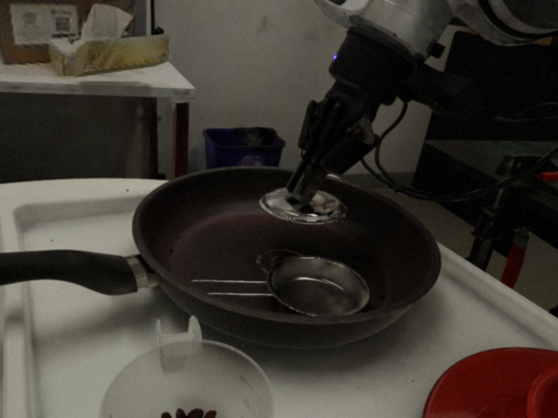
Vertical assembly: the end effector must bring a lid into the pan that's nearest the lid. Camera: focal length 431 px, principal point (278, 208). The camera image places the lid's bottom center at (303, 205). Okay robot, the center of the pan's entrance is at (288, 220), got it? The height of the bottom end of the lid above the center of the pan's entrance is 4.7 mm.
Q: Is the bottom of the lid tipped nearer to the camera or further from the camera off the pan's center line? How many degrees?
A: Nearer, 4°

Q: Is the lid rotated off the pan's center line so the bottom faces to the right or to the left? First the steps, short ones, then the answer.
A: Bottom at (303, 205)
10 mm back along its center line: (304, 197)
If it were straight, that would be at (304, 197)
The difference has a component of 0.4 px to the left
At about 0.92 px/mm, that's 0.4 / 0.92 = 0.4 mm
Its upper end leans asin(0.4 / 10) = 2° that way, so its bottom points to the right
Answer: Right

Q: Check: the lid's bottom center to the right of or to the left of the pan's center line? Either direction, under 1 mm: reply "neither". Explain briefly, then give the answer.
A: Bottom at (303, 205), pan at (288, 220)
Gap along the axis ≈ 4.7 mm
Pushed straight in, it lands at (302, 209)
Its miss has a component of 12.0 px to the right
Scale that way ≈ 0.93 px/mm
Offset = 12.0 / 0.93 = 12.9 mm
Answer: Right
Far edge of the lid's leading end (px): (304, 191)
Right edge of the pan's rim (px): (431, 242)
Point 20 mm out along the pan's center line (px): (291, 202)
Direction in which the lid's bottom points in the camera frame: [-0.08, 0.92, 0.38]
